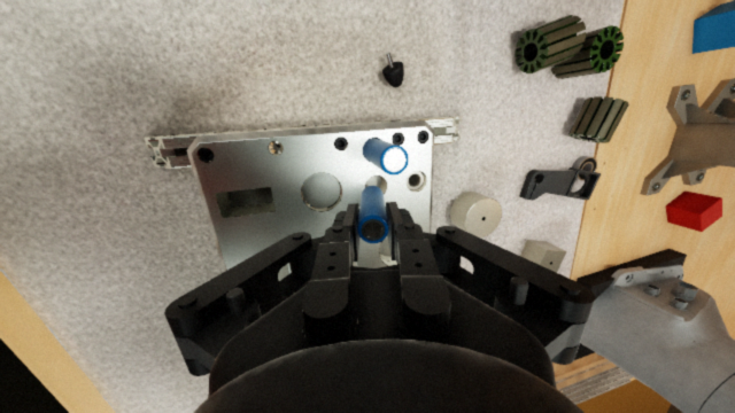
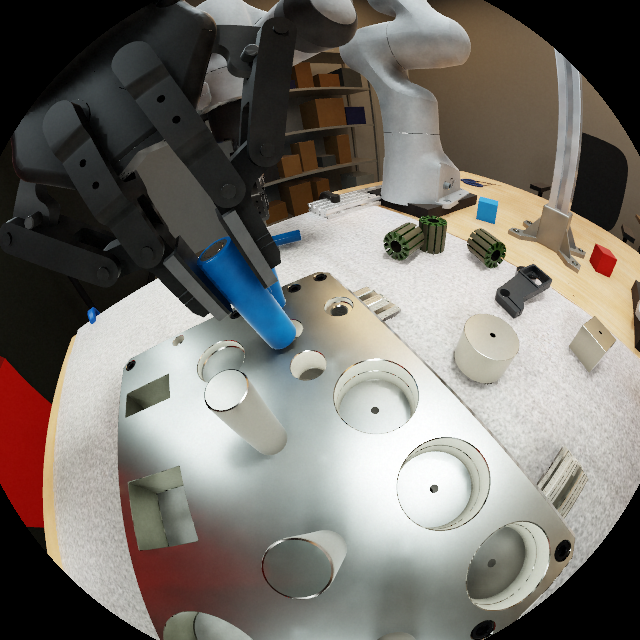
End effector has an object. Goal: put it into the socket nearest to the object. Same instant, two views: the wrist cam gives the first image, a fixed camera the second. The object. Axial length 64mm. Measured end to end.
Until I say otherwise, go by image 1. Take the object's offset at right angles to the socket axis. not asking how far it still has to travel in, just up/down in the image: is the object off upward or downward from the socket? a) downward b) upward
a

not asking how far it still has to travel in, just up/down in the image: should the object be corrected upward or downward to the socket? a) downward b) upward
b

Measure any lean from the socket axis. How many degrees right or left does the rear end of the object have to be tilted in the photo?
14° right.

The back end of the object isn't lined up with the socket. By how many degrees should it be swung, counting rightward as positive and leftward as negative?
+14°

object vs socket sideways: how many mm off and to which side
4.2 mm, left
